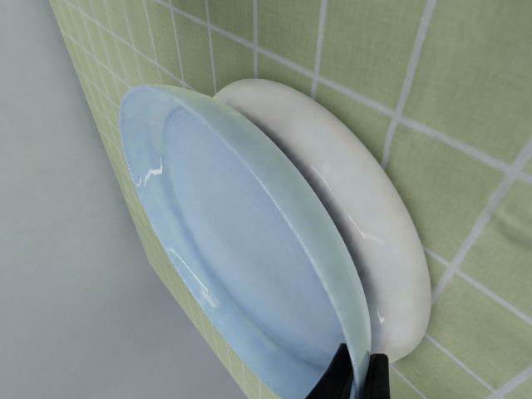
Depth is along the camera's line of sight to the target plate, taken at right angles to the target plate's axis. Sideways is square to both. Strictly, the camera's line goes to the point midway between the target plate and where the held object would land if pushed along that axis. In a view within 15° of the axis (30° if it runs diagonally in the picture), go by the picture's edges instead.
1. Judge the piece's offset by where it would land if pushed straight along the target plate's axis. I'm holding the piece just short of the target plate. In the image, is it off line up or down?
up
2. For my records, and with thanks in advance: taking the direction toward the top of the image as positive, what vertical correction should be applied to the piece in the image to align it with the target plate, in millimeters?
-7.0 mm
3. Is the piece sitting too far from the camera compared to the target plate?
No
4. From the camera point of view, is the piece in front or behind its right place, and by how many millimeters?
In front, 12.3 mm
